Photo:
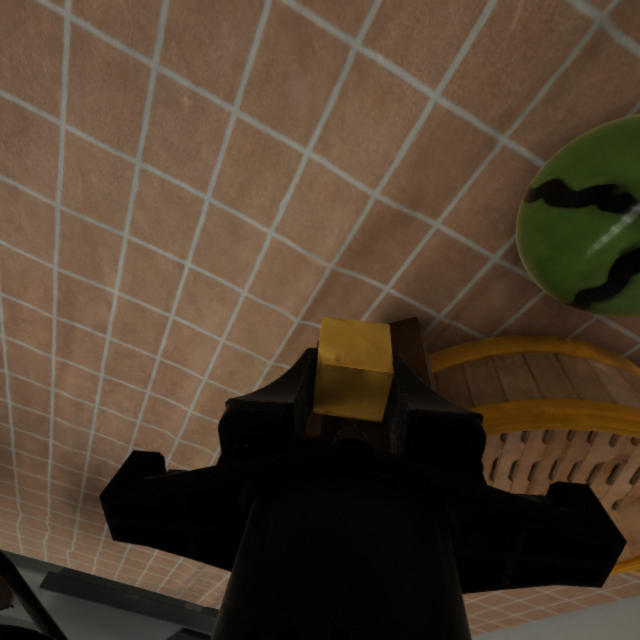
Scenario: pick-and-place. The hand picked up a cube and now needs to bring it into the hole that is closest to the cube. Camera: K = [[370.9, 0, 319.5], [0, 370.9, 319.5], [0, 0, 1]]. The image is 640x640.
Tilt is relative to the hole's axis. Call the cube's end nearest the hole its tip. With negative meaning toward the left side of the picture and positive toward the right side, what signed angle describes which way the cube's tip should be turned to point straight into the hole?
+23.6°
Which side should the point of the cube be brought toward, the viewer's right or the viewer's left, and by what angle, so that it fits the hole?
The viewer's right, 23.6°
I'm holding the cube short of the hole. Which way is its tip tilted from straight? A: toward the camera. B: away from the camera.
B
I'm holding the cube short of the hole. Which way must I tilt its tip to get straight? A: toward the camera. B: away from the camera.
A
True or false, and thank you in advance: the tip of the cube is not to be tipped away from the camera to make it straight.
True
